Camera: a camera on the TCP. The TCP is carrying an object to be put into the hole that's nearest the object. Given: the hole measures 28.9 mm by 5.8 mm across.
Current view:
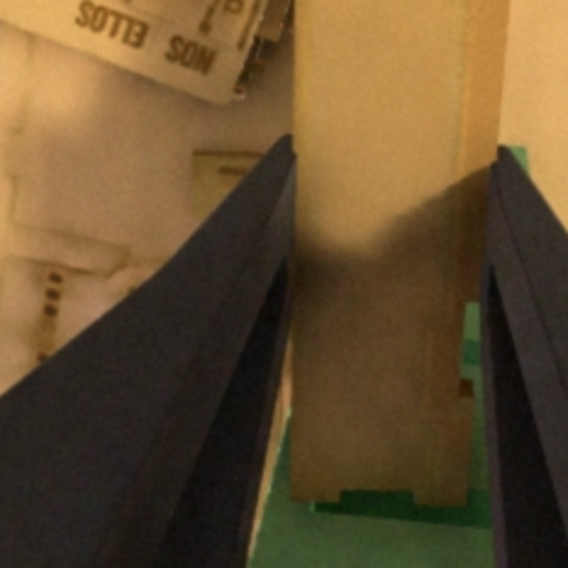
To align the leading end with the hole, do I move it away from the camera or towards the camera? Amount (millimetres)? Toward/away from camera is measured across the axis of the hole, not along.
0 mm
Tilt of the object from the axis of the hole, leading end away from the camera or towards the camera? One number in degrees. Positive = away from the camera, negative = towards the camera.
+1.1
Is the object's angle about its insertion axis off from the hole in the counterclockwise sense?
Yes.
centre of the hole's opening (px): [407, 500]
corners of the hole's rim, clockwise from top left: [315, 472], [503, 491], [505, 530], [307, 511]
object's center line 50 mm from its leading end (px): [392, 201]
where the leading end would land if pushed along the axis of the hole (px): [377, 501]
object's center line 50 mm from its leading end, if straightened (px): [394, 197]
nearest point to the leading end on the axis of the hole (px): [408, 493]
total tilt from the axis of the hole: 1.1 degrees
